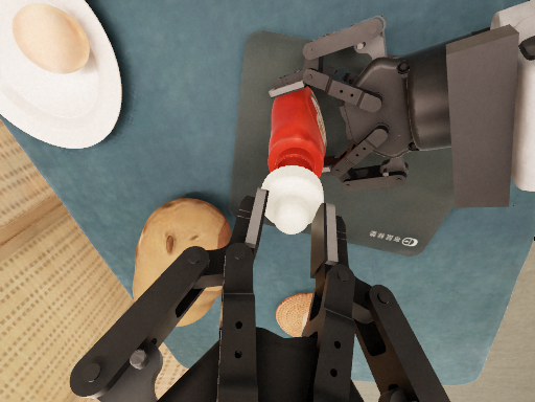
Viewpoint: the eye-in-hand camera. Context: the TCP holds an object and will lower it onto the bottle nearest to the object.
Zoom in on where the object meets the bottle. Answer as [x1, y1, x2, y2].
[200, 120, 330, 250]
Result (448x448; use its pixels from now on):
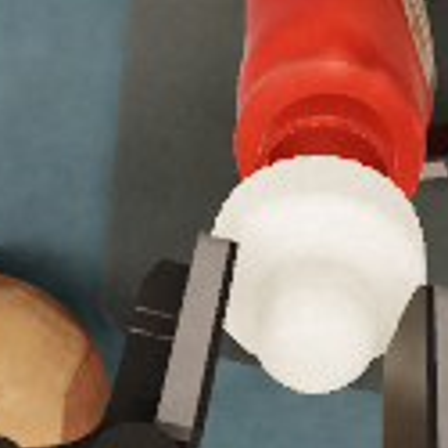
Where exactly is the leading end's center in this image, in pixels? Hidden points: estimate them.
[316, 248]
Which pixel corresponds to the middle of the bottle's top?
[324, 183]
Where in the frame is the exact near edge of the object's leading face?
[328, 154]
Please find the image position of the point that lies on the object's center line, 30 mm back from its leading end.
[313, 353]
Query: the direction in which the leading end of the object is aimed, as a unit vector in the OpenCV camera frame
[0.09, -0.57, 0.81]
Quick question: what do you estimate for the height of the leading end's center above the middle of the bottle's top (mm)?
27 mm
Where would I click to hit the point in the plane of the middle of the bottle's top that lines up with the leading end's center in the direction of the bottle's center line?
[324, 183]
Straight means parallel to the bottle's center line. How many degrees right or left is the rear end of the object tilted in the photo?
3° right.
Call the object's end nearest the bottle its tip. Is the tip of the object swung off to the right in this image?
No.
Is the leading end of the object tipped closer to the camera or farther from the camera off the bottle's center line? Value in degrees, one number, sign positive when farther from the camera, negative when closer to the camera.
-2
